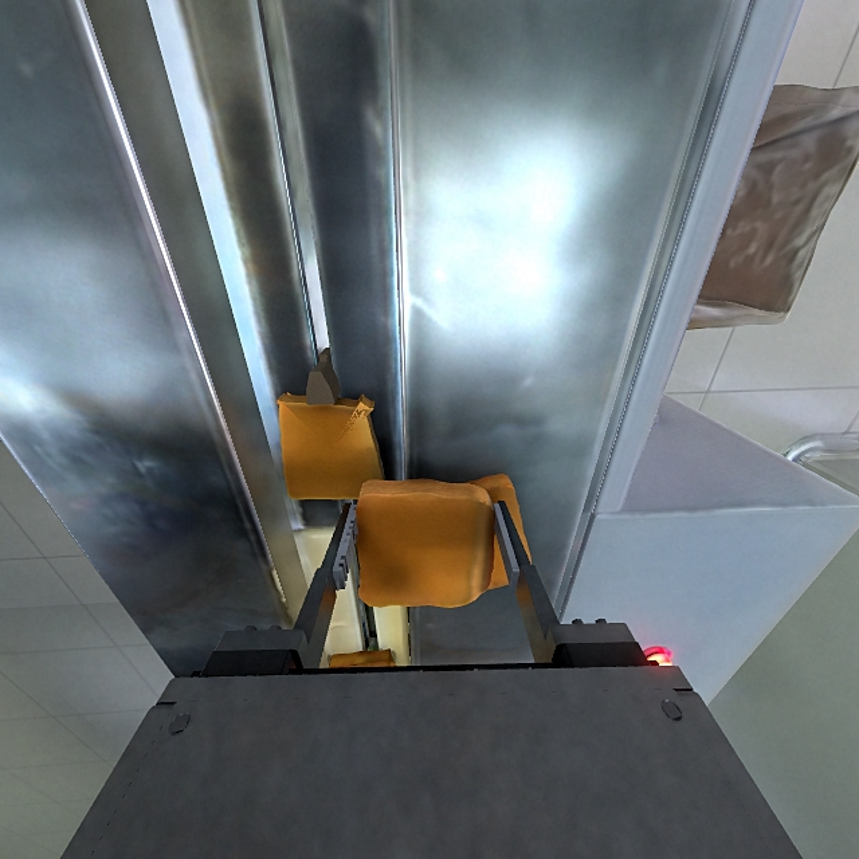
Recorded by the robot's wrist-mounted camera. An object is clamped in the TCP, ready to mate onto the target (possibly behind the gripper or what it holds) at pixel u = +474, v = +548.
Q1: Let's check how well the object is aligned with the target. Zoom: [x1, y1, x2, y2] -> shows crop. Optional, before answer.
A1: [210, 250, 660, 700]
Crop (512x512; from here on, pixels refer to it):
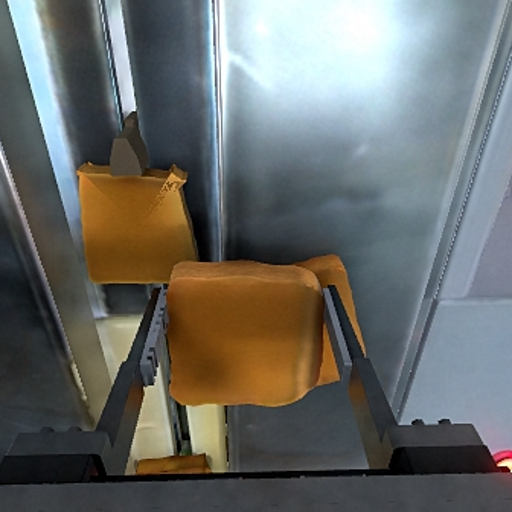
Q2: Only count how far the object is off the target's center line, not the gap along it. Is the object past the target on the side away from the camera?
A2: No
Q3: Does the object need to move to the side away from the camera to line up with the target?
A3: Yes
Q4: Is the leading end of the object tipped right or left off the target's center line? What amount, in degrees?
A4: 2° right
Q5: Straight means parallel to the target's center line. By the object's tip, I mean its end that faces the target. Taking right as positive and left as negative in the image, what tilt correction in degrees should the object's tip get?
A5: -2°
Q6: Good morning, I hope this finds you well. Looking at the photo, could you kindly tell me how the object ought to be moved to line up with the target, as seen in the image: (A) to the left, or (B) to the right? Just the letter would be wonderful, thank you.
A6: B
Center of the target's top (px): [300, 339]
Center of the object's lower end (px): [245, 329]
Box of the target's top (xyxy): [217, 263, 370, 400]
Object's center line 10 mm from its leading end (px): [245, 344]
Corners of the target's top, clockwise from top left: [217, 297], [349, 263], [370, 375], [261, 400]
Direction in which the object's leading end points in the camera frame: [-0.02, -0.48, 0.88]
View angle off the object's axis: 47°
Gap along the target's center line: 5 mm
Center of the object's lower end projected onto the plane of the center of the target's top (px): [245, 322]
